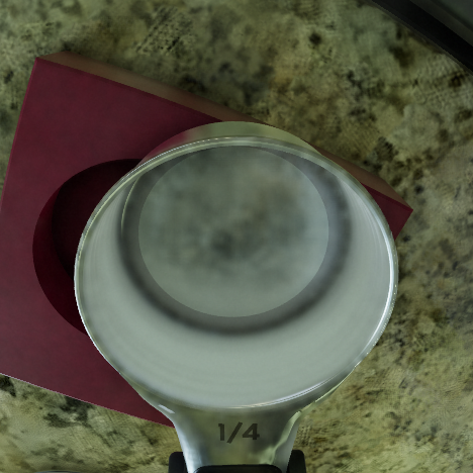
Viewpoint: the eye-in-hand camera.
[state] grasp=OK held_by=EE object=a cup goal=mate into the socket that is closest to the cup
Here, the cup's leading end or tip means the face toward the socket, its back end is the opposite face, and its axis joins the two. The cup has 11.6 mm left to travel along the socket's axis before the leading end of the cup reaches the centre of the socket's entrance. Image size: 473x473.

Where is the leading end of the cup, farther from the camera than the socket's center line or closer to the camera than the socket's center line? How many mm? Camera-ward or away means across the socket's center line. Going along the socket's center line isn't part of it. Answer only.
Closer, 16.3 mm
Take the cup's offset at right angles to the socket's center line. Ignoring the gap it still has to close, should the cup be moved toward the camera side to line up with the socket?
No
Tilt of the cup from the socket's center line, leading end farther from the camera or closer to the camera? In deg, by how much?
Closer, 1 deg
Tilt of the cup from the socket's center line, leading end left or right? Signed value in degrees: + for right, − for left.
1
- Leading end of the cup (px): (234,237)
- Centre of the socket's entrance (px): (136,264)
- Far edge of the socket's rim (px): (132,350)
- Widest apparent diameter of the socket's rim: 216 px
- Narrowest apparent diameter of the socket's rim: 189 px
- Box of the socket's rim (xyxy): [33, 158, 245, 350]
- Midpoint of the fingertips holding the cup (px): (236,470)
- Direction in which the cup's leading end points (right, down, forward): [0.01, -0.58, 0.82]
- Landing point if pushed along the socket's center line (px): (231,217)
